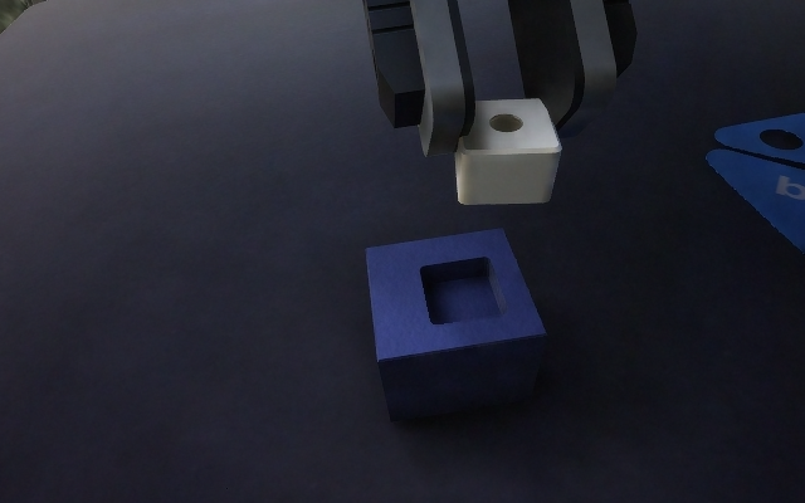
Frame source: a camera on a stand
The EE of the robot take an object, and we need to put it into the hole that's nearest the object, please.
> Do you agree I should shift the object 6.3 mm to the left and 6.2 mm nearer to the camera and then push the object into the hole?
Not yet. Roll the object 9 degrees anticlockwise, as seen from its tail end. Then make that move, and slide it straight in.
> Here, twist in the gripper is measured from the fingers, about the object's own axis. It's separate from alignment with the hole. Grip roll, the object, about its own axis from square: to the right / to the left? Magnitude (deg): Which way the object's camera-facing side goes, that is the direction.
left, 9 degrees
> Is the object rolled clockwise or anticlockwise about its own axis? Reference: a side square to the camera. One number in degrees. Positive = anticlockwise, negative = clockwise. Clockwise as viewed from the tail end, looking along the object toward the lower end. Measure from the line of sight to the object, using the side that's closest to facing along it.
+11
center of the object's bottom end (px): (499, 177)
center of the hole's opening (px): (461, 288)
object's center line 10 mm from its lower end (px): (504, 132)
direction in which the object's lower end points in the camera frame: [0.06, 0.67, 0.74]
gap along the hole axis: 27.4 mm
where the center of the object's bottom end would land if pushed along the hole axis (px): (490, 270)
